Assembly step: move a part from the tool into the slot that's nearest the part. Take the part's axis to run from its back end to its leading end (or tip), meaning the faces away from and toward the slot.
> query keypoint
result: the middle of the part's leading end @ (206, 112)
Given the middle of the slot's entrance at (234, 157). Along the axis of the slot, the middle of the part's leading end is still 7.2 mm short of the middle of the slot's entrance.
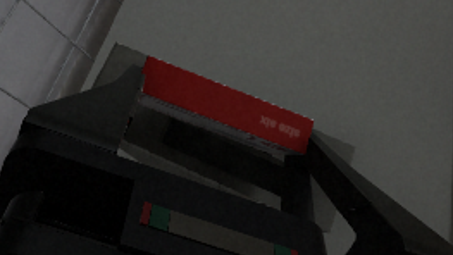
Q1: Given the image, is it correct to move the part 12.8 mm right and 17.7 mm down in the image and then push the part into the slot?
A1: Not yet. Swing the part's back end 10° left and 4° up in the image, pivoting on its leading end. Twist it 4° clockwise, as seen from its back end. Then make that move, and guide it straight in.
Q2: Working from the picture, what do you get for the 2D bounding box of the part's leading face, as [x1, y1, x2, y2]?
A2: [127, 70, 279, 154]
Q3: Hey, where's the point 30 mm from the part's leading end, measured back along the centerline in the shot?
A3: (223, 107)
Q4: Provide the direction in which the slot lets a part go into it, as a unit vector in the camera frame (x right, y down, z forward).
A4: [-0.08, 0.36, 0.93]
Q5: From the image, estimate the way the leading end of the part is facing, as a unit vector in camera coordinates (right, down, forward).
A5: [-0.25, 0.28, 0.93]
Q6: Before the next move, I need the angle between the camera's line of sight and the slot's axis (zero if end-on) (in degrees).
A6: 6°
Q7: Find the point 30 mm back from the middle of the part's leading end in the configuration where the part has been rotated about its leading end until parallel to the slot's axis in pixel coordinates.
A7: (209, 101)
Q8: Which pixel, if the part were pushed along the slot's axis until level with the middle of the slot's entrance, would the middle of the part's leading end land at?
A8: (205, 115)
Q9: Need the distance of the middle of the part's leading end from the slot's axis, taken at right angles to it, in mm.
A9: 21.8 mm
